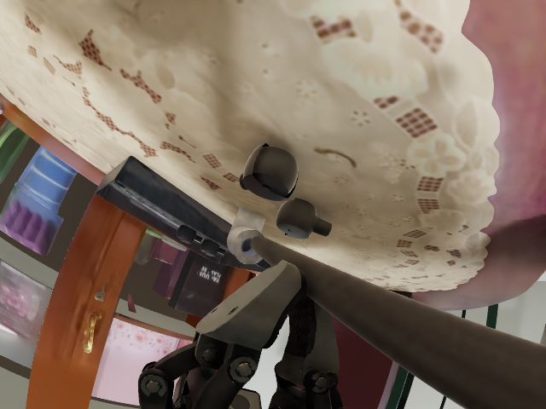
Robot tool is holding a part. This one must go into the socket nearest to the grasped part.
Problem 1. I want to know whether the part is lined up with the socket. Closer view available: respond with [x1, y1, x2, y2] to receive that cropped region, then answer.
[220, 190, 320, 290]
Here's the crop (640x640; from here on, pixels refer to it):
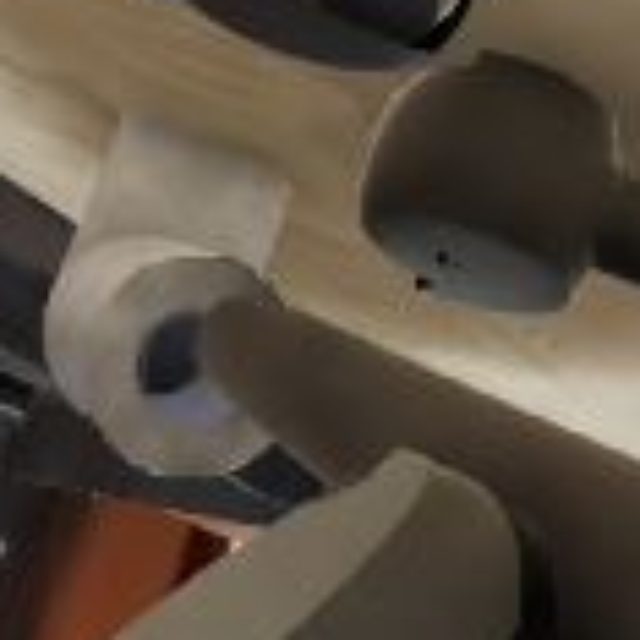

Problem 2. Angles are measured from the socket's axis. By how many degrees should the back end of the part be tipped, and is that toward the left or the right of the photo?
3°, toward the right.

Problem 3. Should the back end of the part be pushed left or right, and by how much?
Right, 3°

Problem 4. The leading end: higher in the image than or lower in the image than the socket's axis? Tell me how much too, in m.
higher, 0.0062 m

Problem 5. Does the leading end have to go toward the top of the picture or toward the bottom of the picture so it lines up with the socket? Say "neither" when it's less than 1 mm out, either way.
down

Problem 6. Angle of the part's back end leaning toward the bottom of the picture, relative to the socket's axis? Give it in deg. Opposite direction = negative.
0

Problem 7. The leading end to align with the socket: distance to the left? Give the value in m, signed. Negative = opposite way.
0.0011

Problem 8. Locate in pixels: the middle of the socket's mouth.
(193, 367)

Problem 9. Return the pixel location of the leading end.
(244, 344)

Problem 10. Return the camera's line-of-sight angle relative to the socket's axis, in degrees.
14°

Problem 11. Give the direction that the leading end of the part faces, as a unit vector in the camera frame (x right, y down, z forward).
[-0.24, 0.03, 0.97]

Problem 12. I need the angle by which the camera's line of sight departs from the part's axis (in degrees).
13°

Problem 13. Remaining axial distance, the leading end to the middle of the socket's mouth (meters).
Hard to tell from nearly end-on: probably 0.0160 to 0.0400 m. A side view would help.

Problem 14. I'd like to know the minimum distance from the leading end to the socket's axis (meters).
0.0063 m
